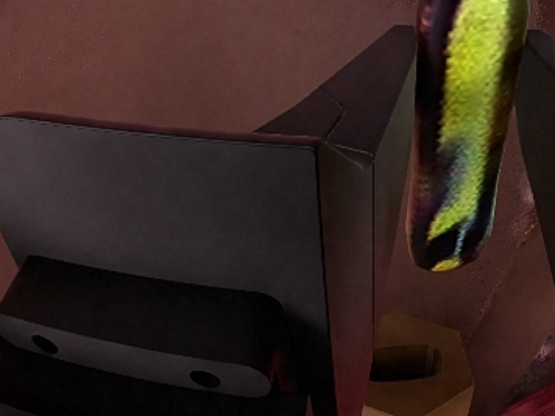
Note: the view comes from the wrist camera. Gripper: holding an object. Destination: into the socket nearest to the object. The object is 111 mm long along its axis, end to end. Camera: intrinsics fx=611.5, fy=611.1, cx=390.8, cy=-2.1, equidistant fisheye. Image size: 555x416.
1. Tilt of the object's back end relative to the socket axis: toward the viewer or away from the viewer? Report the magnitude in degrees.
15° toward
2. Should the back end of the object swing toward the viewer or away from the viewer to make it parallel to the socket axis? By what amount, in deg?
15° away
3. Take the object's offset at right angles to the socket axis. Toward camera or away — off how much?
14.9 mm away from the camera.
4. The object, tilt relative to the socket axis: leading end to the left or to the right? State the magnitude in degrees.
0°
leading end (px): (443, 263)
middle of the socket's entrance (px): (402, 362)
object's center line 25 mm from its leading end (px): (452, 202)
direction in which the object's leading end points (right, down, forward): [-0.01, 0.84, 0.54]
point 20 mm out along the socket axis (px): (406, 311)
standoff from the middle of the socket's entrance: 23.2 mm
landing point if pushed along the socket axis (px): (436, 323)
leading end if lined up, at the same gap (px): (407, 302)
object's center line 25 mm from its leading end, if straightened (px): (453, 182)
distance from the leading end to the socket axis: 16.7 mm
